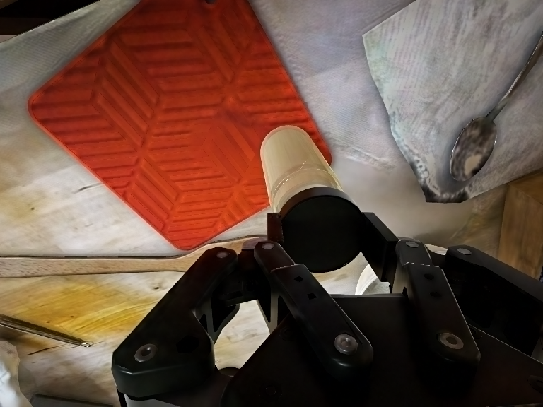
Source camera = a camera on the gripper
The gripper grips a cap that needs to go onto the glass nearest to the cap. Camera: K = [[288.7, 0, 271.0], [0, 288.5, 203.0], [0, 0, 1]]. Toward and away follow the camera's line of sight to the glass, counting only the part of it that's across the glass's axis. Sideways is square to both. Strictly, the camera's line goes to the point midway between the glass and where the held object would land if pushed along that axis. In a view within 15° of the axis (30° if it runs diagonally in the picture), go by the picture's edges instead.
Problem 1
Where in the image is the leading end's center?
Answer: (318, 226)
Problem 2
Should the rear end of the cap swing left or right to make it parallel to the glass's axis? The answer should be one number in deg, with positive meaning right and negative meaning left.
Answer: +1.4
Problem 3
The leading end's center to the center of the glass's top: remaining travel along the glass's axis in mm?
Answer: 9.3 mm
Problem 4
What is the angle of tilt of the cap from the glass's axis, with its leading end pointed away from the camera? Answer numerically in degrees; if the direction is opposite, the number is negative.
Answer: +8.6
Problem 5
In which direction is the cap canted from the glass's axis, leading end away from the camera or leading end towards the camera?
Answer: away
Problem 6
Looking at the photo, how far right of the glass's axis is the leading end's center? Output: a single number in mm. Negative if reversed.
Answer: +0.4
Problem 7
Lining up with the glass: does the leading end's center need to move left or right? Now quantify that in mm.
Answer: left, 0.4 mm
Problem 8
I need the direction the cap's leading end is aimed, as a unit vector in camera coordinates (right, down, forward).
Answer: [-0.03, -0.41, 0.91]
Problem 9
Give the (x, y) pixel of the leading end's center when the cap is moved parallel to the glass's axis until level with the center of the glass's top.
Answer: (314, 217)
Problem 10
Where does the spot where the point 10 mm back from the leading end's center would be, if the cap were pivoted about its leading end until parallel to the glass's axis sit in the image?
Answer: (322, 236)
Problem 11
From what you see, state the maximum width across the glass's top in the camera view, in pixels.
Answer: 75 px
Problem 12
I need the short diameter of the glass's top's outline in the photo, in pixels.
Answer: 59 px
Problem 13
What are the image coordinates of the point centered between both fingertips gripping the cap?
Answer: (318, 226)
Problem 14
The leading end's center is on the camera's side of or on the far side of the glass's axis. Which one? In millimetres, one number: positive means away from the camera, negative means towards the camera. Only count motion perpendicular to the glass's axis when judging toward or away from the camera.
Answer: +3.7
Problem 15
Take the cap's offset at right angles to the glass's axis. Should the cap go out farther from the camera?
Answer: No
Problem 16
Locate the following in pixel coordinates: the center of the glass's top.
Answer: (312, 212)
